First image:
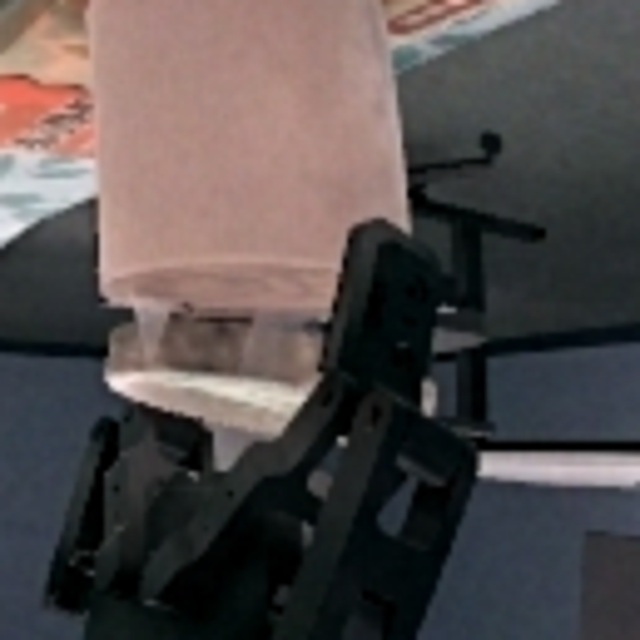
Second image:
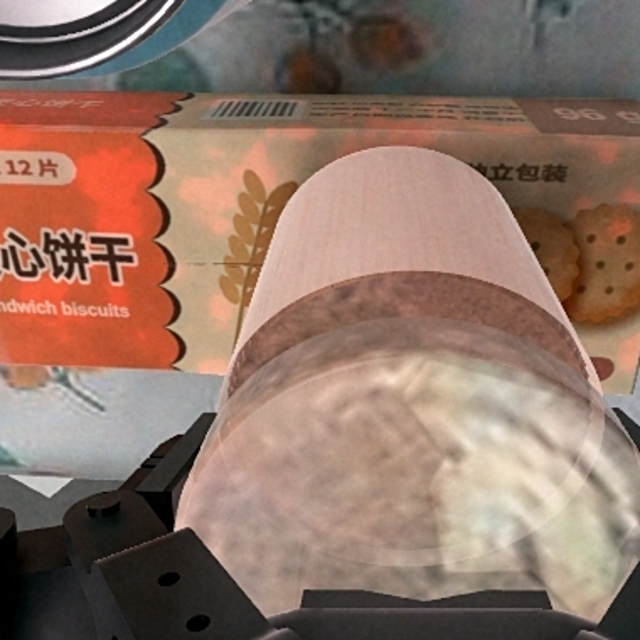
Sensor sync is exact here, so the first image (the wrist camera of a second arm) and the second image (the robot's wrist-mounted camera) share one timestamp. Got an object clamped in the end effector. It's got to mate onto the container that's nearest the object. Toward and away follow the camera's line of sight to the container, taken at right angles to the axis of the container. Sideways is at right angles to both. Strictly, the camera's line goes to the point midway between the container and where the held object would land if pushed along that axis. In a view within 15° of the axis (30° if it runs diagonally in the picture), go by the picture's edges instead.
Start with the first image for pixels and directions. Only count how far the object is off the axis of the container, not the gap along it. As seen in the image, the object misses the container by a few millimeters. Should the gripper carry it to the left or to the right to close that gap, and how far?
To the left, 3.5 mm
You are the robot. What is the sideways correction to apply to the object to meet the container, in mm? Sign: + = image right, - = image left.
-3.5 mm
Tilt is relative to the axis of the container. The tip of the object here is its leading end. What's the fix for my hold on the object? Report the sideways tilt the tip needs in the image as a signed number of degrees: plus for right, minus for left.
-8°
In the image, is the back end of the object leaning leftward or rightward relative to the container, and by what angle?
Leftward, 8°
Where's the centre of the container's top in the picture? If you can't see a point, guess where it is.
(257, 285)
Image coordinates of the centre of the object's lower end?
(273, 363)
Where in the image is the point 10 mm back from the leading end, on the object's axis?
(268, 403)
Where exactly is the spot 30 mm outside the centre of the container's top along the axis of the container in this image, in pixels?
(260, 408)
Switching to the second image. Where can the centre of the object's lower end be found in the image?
(413, 521)
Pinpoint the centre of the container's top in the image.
(407, 429)
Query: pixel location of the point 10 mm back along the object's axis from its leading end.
(416, 565)
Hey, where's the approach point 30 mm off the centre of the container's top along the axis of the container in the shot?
(418, 561)
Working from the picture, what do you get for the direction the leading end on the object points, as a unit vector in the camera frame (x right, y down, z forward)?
[0.04, -0.30, 0.95]
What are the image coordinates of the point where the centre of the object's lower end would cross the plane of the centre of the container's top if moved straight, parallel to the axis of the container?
(407, 444)
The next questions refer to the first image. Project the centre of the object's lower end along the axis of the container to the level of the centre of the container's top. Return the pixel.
(271, 287)
